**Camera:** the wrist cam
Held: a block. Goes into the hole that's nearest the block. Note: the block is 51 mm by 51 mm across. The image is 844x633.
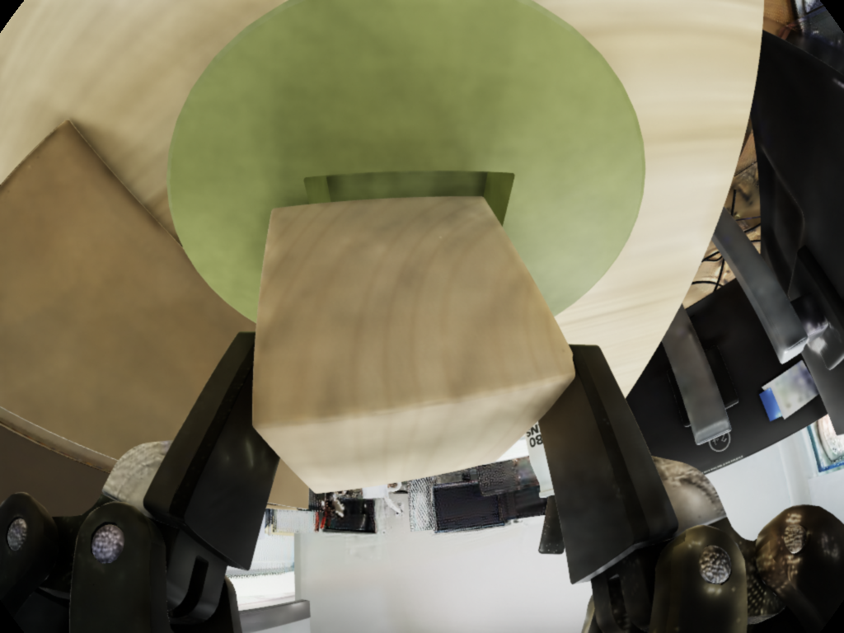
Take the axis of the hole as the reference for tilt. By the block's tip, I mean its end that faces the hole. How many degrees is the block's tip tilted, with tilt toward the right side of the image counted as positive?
-9.0°

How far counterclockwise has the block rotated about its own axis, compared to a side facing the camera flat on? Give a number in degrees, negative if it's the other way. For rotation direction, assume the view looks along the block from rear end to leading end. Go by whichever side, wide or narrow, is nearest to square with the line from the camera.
-8.9

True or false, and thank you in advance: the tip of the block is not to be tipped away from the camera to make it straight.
True

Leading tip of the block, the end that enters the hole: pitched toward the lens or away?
Away

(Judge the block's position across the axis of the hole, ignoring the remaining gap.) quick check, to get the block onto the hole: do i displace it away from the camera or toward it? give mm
toward the camera, 2.9 mm

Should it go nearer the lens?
Yes

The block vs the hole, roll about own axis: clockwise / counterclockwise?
clockwise

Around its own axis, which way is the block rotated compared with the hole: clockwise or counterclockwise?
clockwise

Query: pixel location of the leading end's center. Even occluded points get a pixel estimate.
[378, 275]

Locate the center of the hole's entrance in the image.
[410, 247]

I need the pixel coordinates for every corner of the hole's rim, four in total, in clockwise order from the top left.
[302, 177], [515, 173], [483, 298], [336, 303]

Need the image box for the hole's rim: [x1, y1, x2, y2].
[302, 173, 515, 303]

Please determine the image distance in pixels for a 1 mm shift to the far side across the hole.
2.5

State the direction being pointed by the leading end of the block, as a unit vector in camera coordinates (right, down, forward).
[-0.22, -0.77, 0.59]

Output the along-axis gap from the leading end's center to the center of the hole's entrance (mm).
8.0 mm

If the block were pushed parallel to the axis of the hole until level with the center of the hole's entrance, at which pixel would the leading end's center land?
[379, 254]

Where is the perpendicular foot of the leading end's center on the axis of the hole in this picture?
[411, 267]

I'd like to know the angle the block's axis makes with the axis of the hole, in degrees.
9.9 degrees
